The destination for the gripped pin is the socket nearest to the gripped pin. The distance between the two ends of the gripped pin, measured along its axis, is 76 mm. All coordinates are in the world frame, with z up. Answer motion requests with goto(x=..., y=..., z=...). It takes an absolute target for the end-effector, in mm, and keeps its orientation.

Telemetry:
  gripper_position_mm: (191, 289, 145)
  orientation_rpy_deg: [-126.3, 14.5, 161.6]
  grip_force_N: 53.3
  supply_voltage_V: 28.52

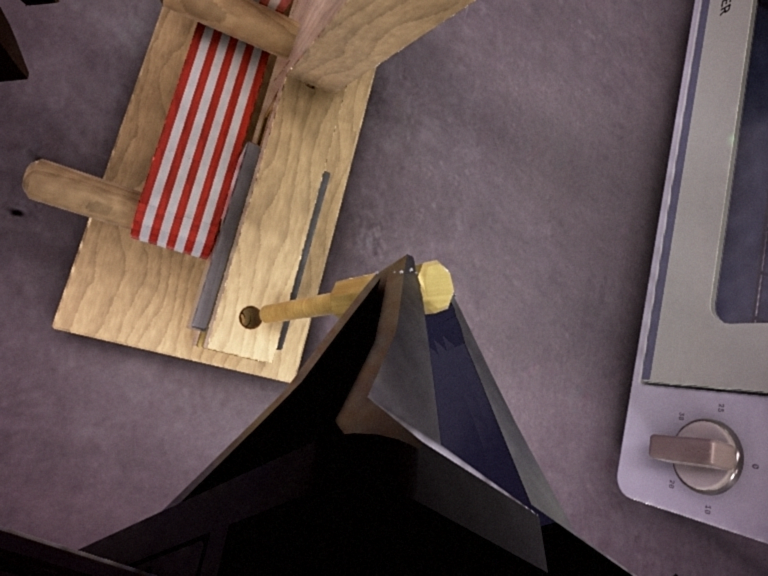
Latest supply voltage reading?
28.52 V
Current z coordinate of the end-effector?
145 mm
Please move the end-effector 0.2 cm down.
goto(x=191, y=289, z=143)
